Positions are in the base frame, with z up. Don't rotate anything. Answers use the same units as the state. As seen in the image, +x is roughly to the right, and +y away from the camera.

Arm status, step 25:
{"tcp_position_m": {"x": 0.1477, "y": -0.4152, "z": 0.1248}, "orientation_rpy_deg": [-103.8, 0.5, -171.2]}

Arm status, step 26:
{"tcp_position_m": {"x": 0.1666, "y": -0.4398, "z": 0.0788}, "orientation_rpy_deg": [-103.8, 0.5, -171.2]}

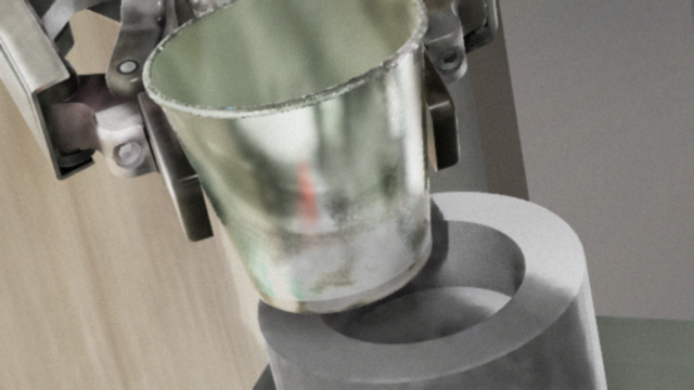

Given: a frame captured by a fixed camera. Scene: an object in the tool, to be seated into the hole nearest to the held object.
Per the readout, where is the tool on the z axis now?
0.0788 m
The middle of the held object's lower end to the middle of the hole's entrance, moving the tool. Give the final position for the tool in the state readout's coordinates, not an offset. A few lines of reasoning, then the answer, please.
Now at {"x": 0.1666, "y": -0.4398, "z": 0.0788}
Move by {"x": 0.0181, "y": -0.0038, "z": -0.0070}
x: 0.1666 + 0.0181 = 0.1847
y: -0.4398 - 0.0038 = -0.4436
z: 0.0788 - 0.0070 = 0.0718
So: {"x": 0.1847, "y": -0.4436, "z": 0.0718}
